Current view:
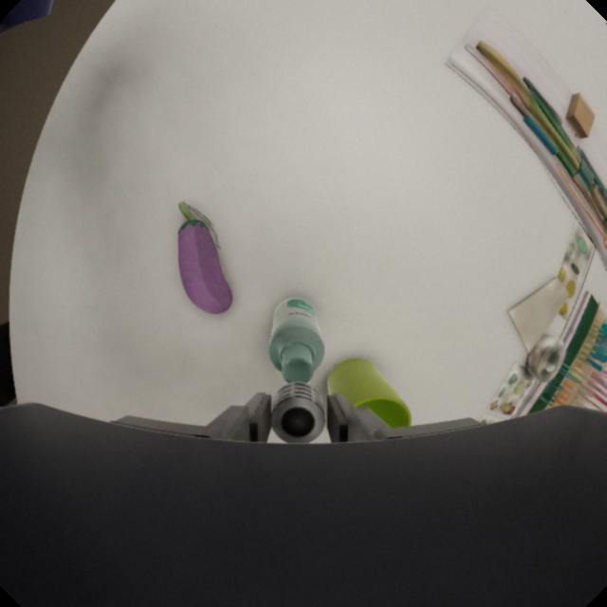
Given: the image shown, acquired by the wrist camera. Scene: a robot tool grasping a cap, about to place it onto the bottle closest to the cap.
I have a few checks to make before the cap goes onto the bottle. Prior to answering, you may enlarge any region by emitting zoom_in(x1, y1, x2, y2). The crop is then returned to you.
zoom_in(240, 330, 370, 460)
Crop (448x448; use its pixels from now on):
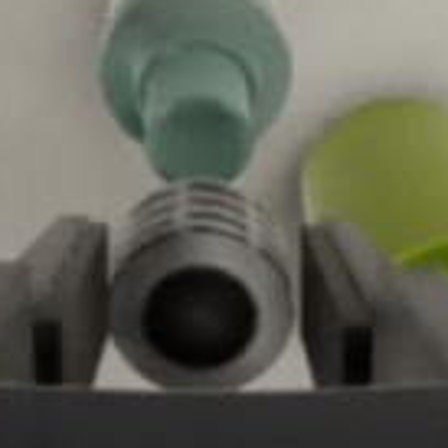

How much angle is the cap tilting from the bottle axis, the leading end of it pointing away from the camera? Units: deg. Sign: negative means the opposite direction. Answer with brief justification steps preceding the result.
If it were straight, the cap would be seen about 35° from end-on
It's seen about 20° from end-on
Its rear end leans 35 - 20 = 15° towards the camera, so its leading end points away from the camera
Answer: +15

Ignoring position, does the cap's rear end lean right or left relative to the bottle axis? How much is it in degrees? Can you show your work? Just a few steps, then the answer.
Leading end at (200, 259)
20 mm back along its center line: (200, 309)
If it were straight, that would be at (203, 340)
The difference has a component of 1.8 px left
At about 7.23 px/mm, that's 1.8 / 7.23 = 0.2 mm
Its rear end leans asin(0.2 / 20) = 1° that way, so its leading end points right
Answer: 1 degree left

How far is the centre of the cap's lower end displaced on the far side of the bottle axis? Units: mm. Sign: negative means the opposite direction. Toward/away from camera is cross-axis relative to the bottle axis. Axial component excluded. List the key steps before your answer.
Leading end at (200, 259), bottle at (199, 144)
Gap along the axis ≈ 29.7 mm
Pushed straight on, it lands at (196, 167)
Its miss has a component of 22.7 px away from the camera
Scale that way ≈ 4.74 px/mm
Offset = 22.7 / 4.74 = 4.8 mm
Answer: +4.8
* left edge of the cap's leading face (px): (113, 261)
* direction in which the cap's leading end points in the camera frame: [-0.02, 0.00, 1.00]
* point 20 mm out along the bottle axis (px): (201, 202)
